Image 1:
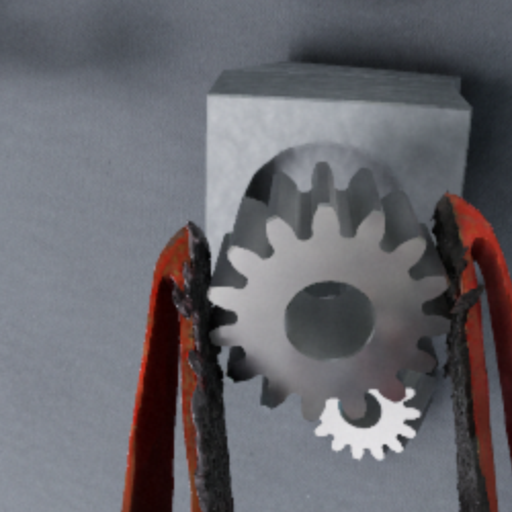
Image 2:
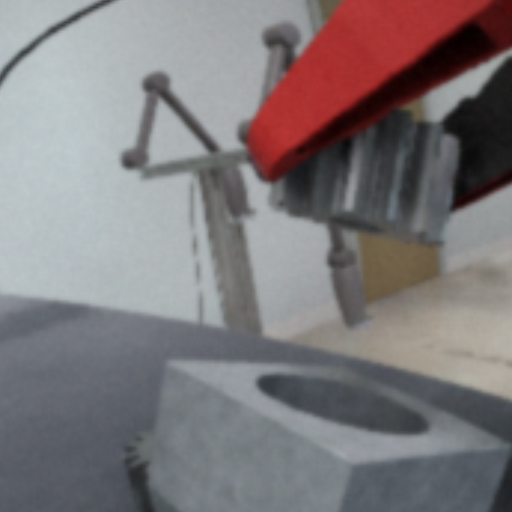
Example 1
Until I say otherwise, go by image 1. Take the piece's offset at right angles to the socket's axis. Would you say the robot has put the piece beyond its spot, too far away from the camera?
No
